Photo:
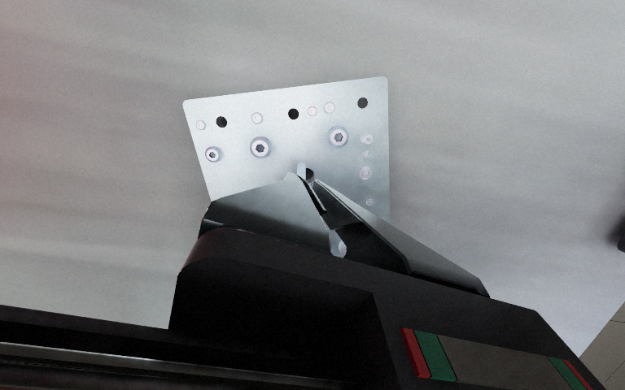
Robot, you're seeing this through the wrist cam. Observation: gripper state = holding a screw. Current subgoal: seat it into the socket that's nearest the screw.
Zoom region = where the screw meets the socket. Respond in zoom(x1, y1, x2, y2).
zoom(270, 120, 370, 220)
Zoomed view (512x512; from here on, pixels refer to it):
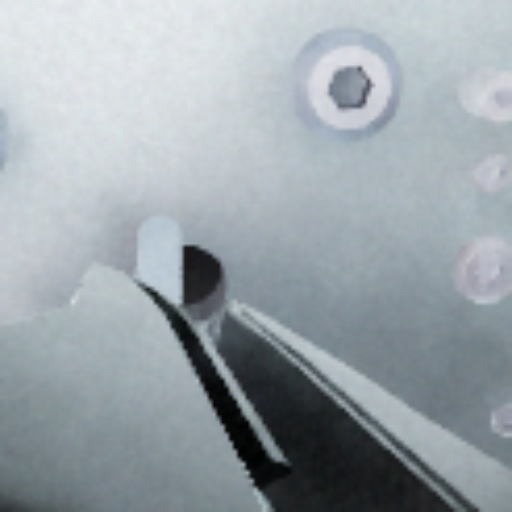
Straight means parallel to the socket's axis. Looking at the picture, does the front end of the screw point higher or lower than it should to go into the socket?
higher
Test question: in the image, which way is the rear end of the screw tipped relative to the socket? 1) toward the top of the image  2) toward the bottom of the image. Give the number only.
2
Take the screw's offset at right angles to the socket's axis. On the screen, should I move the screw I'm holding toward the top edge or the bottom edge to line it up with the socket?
bottom
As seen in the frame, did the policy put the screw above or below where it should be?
Above
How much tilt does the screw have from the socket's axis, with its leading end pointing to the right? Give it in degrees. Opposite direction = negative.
2
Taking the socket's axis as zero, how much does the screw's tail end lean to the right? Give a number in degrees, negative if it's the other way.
-2
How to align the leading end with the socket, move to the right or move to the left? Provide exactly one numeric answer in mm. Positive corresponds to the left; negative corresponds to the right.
-3.1
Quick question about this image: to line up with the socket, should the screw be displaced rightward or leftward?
It should be displaced rightward.
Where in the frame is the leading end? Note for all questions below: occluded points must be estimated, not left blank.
(160, 231)
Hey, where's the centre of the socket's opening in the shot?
(186, 285)
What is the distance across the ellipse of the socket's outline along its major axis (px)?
83
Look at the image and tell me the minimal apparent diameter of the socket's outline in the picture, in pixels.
80
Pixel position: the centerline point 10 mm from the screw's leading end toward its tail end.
(158, 279)
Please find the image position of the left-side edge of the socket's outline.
(144, 286)
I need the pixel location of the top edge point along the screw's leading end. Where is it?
(159, 212)
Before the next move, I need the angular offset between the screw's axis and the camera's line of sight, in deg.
31
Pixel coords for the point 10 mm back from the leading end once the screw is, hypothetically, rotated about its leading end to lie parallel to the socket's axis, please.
(161, 250)
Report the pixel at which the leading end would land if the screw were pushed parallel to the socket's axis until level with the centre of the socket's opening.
(159, 225)
